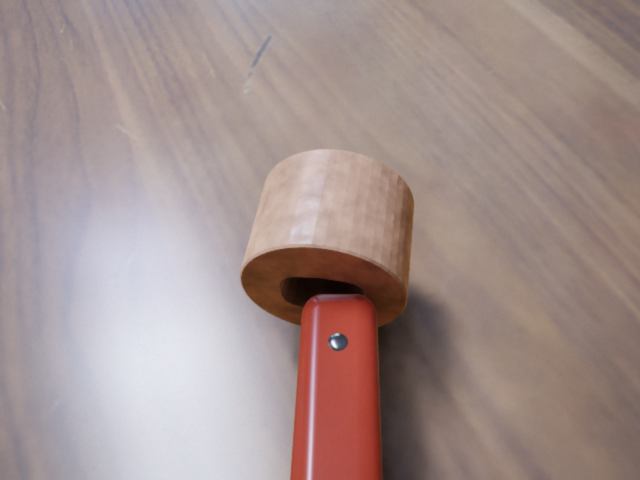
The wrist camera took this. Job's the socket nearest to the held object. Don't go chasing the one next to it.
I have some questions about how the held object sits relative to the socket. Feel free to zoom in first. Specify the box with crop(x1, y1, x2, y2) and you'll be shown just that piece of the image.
crop(190, 200, 470, 480)
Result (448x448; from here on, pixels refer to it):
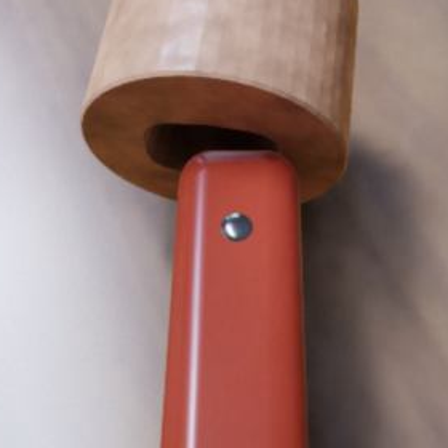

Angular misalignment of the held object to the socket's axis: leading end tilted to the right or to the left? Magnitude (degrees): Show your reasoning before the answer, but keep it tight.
Leading end at (239,160)
30 mm back along its center line: (235,364)
If it were straight, that would be at (208,368)
The difference has a component of 25.5 px to the right
At about 7.98 px/mm, that's 25.5 / 7.98 = 3.2 mm
Its back end leans asin(3.2 / 30) = 6° that way, so its leading end points to the left
Answer: left, 6°

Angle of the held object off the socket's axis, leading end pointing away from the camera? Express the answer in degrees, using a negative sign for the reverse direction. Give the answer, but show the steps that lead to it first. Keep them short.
If it were straight, the held object would be seen about 62° from end-on
It's seen about 57° from end-on
Its back end leans 62 - 57 = 5° nearer to the camera, so its leading end points further from the camera
Answer: 5

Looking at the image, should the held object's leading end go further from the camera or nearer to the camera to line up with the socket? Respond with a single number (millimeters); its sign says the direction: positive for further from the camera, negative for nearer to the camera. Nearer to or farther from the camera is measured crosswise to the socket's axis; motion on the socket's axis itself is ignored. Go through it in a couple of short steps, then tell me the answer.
Leading end at (239,160), socket at (211,151)
Gap along the axis ≈ 1.3 mm
Pushed straight in, it lands at (240,153)
Its miss has a component of 2.8 px nearer to the camera
Scale that way ≈ 3.28 px/mm
Offset = 2.8 / 3.28 = 0.9 mm
Answer: 0.9

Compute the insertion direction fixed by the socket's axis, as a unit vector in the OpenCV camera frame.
[0.15, -0.81, 0.56]

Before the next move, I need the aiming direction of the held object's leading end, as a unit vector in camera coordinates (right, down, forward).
[0.04, -0.77, 0.64]

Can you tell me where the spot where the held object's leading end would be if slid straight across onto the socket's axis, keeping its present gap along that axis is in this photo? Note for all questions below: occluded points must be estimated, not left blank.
(210,158)
